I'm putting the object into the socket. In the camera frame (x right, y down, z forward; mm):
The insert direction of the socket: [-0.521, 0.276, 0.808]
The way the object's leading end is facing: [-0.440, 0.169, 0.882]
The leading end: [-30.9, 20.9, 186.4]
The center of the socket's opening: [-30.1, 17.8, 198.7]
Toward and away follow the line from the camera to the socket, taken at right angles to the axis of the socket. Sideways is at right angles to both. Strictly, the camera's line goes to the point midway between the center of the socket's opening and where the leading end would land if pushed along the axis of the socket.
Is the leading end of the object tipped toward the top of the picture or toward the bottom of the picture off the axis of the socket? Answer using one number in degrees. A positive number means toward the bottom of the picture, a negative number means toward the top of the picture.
-4
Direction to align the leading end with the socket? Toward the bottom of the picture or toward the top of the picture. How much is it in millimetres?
up, 2.6 mm
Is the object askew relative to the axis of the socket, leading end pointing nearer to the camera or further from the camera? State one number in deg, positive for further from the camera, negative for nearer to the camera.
8
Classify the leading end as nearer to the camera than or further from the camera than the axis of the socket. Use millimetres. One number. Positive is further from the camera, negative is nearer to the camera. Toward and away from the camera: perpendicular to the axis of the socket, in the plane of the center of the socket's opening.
-8.9
